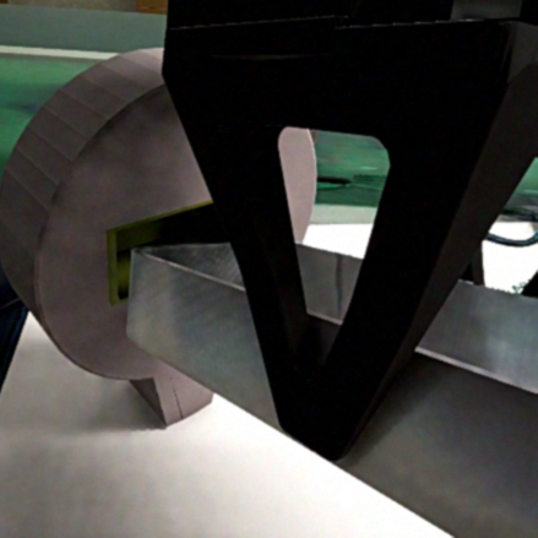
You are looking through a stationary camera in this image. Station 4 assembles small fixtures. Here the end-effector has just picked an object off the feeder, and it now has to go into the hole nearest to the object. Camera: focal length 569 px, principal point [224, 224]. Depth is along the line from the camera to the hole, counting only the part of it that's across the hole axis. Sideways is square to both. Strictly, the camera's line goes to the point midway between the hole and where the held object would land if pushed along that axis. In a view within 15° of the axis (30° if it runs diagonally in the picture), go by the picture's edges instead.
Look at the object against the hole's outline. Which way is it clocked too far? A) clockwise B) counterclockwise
A
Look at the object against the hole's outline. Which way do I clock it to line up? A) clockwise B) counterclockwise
B
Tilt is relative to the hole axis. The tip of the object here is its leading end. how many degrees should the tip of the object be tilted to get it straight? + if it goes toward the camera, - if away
+9°
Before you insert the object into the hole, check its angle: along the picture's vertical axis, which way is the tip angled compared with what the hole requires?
Down
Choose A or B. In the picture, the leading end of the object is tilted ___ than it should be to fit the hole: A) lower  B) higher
A
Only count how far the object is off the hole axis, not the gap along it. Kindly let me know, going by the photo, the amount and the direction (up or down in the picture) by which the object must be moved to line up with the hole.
Up, 9.4 mm
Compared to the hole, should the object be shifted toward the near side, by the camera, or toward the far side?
Toward the far side, 8.9 mm.
